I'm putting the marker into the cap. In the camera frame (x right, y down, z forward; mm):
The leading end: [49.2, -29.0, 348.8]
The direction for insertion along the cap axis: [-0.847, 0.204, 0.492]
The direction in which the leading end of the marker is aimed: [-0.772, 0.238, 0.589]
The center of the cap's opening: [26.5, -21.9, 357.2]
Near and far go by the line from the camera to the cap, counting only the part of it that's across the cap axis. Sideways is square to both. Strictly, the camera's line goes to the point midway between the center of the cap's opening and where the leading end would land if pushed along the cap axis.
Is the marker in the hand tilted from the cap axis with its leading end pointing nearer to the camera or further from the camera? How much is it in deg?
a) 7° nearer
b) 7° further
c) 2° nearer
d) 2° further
b
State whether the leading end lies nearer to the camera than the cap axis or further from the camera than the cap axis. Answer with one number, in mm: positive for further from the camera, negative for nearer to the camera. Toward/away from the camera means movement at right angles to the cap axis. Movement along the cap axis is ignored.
+4.5
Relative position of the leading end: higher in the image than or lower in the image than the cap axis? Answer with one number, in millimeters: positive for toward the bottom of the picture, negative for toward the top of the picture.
-1.4
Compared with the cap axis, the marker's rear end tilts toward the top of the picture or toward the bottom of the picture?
up
